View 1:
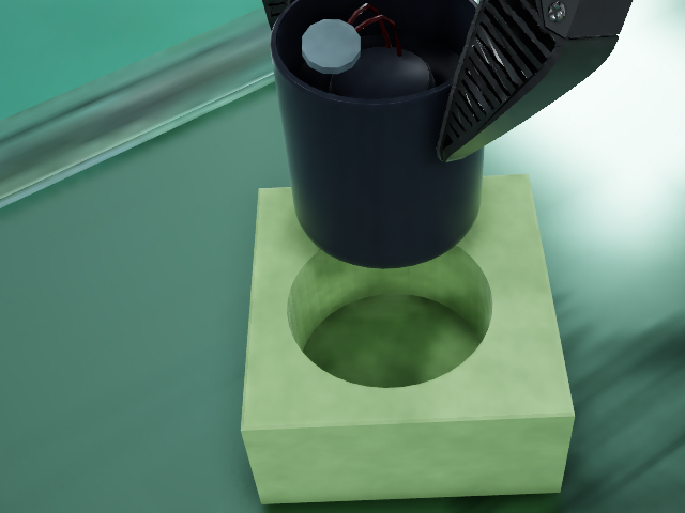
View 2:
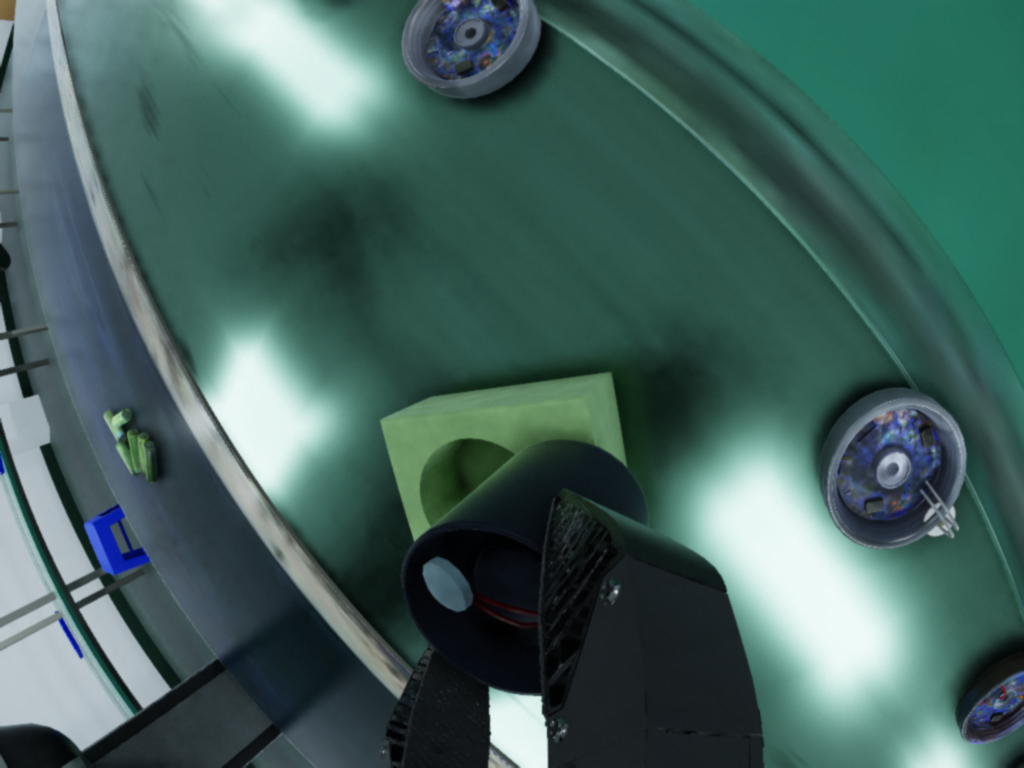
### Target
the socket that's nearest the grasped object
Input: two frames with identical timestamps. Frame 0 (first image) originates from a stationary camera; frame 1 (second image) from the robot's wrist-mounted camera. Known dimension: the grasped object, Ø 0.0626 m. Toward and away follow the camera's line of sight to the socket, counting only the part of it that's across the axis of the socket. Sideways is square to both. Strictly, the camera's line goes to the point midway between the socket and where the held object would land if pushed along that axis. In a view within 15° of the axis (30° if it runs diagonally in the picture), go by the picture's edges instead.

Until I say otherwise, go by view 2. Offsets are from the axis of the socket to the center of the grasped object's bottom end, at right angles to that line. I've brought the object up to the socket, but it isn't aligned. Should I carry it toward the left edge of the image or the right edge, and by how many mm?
The left edge, 28.8 mm

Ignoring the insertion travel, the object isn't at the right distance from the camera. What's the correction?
Move it farther from the camera.
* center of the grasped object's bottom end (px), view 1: [387, 201]
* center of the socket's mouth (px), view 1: [389, 302]
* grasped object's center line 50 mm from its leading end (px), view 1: [381, 84]
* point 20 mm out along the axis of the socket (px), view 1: [386, 259]
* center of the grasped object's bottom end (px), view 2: [570, 511]
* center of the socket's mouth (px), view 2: [481, 508]
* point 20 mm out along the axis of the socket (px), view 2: [458, 529]
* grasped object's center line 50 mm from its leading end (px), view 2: [520, 583]
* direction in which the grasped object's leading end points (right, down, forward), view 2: [0.40, -0.22, 0.89]
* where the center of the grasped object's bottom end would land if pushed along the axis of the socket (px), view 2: [572, 508]
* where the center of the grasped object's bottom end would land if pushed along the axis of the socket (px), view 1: [387, 207]

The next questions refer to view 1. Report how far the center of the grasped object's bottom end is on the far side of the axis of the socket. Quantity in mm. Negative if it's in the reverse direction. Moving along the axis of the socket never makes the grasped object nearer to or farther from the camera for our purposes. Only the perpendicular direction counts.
41.4

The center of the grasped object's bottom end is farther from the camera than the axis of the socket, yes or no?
yes
